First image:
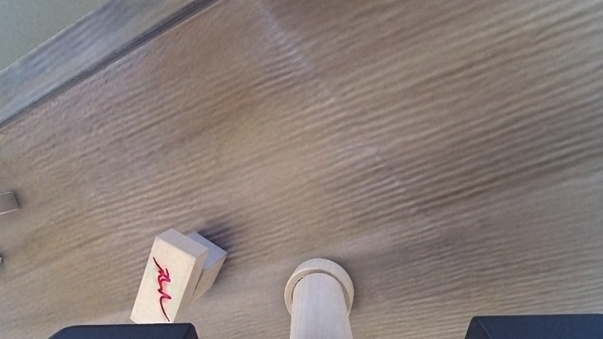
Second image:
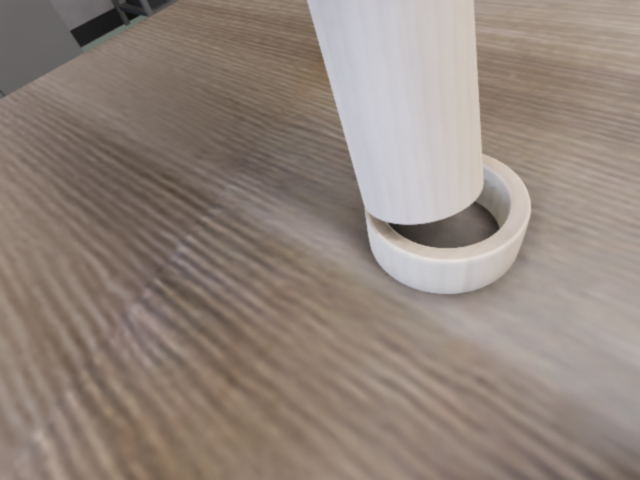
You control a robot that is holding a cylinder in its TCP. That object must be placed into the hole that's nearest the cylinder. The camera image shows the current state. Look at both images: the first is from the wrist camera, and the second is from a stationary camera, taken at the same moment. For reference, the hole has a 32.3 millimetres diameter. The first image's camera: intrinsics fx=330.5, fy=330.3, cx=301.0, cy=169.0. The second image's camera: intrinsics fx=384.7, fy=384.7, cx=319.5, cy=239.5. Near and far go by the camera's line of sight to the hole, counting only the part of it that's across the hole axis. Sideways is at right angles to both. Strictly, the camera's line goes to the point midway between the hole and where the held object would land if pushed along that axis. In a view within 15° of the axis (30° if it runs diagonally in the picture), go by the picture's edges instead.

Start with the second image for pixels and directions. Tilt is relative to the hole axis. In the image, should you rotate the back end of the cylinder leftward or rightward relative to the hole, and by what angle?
Rightward, 9°
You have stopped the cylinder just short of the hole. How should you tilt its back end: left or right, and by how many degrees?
Right, 9°
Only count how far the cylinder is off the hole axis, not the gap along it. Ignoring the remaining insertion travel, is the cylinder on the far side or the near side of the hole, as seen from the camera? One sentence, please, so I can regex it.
It is on the near side.
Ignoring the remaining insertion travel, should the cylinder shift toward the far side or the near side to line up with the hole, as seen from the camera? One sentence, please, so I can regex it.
It should shift toward the far side.
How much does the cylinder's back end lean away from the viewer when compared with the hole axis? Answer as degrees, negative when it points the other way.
11
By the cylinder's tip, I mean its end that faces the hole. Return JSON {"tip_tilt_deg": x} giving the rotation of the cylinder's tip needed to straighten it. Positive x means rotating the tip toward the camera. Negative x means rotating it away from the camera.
{"tip_tilt_deg": -11}
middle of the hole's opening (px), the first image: [316, 300]
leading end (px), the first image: [318, 296]
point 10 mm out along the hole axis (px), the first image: [312, 309]
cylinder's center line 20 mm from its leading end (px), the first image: [319, 316]
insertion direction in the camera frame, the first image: [0.26, -0.14, 0.95]
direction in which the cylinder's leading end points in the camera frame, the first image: [0.02, -0.16, 0.99]
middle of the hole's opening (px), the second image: [443, 197]
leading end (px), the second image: [420, 188]
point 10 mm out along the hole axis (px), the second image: [445, 169]
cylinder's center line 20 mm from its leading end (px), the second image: [408, 115]
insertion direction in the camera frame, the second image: [0.19, 0.62, 0.76]
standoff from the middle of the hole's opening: 5 mm
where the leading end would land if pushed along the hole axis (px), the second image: [420, 202]
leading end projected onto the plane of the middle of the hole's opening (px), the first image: [320, 292]
